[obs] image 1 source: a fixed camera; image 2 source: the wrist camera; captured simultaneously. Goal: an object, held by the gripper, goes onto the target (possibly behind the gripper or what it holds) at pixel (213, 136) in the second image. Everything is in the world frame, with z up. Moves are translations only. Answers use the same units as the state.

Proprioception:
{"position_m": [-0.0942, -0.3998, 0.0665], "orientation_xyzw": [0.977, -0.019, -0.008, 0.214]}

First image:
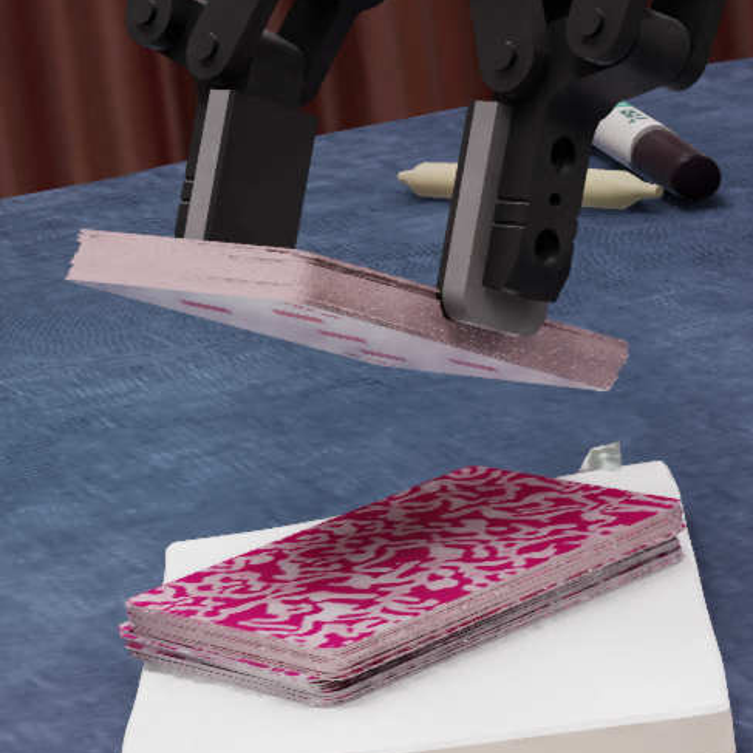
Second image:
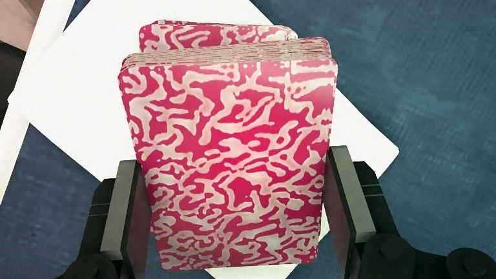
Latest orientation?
[0.977, -0.019, -0.008, 0.214]
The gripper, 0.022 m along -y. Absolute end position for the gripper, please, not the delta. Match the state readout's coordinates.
[-0.0942, -0.4218, 0.0665]
